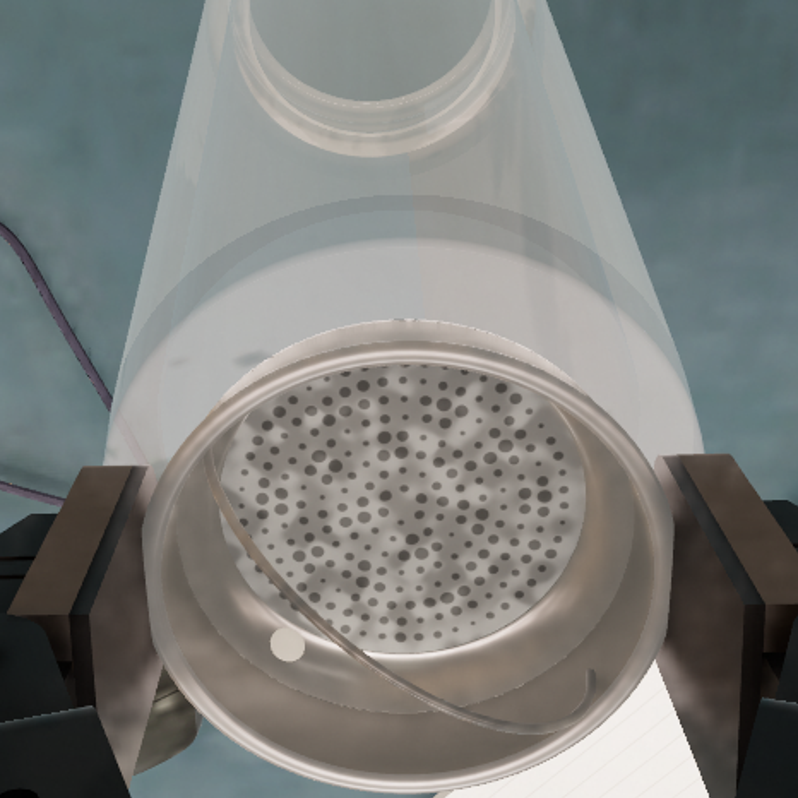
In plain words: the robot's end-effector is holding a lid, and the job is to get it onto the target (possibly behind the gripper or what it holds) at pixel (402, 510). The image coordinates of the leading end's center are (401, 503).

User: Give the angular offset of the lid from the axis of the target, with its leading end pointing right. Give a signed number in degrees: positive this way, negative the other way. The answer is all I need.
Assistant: 0
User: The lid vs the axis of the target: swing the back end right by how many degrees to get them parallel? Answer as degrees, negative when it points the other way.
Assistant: 0
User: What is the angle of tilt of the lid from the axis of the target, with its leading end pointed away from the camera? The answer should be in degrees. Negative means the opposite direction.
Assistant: 4
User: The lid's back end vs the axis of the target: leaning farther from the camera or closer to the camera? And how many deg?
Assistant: 4° closer
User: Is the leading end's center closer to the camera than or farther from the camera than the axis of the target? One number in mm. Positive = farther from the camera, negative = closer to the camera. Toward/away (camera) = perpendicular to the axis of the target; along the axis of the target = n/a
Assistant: -5.8
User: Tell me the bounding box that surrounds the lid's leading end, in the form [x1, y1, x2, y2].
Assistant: [199, 320, 605, 666]
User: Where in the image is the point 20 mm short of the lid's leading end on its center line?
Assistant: (407, 617)
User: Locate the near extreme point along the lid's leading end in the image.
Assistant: (390, 319)
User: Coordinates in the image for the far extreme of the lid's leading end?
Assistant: (411, 666)
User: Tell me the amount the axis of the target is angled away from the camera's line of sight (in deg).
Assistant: 36
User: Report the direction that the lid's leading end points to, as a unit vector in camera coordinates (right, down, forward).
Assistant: [0.03, -0.44, 0.90]
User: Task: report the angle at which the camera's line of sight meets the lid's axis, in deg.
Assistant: 32
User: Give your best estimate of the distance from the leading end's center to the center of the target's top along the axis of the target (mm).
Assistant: 6.7
